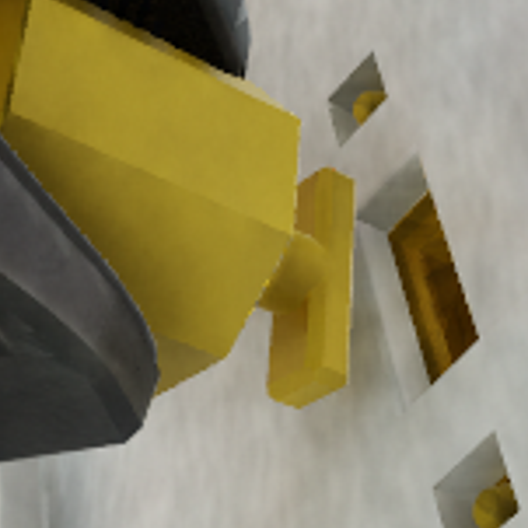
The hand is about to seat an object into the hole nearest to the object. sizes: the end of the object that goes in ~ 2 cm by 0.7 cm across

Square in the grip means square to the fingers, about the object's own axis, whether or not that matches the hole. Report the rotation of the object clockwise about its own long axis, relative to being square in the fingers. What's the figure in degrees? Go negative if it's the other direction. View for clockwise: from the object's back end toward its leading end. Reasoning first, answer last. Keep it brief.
Across its leading end, its midline runs from [327, 403] to [338, 190]
Square in the fingers, that would run from [327, 403] to [338, 190]
So it's rolled about 0°
Answer: 0

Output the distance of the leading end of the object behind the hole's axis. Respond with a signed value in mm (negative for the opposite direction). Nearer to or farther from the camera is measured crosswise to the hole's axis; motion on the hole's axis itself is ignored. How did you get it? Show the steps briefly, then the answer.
Leading end at [333, 292], hole at [407, 272]
Gap along the axis ≈ 2.9 mm
Pushed straight in, it lands at [358, 303]
Its miss has a component of 32.2 px away from the viewer
Scale that way ≈ 6.76 px/mm
Offset = 32.2 / 6.76 = 4.8 mm
Answer: 4.8

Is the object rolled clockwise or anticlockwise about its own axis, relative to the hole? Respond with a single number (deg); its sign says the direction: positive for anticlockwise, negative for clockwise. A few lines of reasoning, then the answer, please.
Across its leading end, its midline runs from [327, 403] to [338, 190]
Matched to the hole, that would run from [355, 382] to [313, 211]
So it's rolled about 20° clockwise
Answer: -20

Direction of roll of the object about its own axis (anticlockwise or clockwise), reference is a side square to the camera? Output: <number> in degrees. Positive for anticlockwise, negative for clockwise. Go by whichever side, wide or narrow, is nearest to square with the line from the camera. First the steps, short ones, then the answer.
Across its leading end, its midline runs from [327, 403] to [338, 190]
Square to the camera, that would run from [286, 405] to [378, 182]
So it's rolled about 34° anticlockwise
Answer: 34

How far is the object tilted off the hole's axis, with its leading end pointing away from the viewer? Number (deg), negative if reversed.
-1
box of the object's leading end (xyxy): [300, 175, 363, 417]
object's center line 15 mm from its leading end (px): [189, 231]
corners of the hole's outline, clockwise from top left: [413, 153], [472, 335], [401, 405], [350, 218]
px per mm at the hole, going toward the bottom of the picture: 12.1
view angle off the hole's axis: 54 degrees
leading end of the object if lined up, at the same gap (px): [381, 260]
